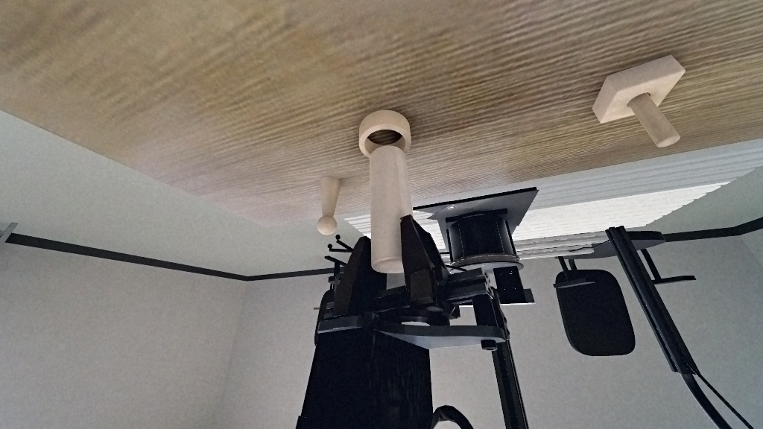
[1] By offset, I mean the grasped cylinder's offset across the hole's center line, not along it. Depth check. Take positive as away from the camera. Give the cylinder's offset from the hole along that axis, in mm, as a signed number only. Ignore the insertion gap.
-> +10.4
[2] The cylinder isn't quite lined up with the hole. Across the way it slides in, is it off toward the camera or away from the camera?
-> away
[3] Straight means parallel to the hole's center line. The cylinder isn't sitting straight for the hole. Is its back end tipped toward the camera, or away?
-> Toward
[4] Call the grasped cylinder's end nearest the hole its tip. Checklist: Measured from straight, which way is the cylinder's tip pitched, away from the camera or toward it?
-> The tip is pitched 6° away from the camera.
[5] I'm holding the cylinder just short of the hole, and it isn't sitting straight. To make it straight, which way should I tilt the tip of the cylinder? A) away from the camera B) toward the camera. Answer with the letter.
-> B
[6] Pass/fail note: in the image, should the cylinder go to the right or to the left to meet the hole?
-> To the left
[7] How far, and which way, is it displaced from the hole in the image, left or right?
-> 1.4 mm right
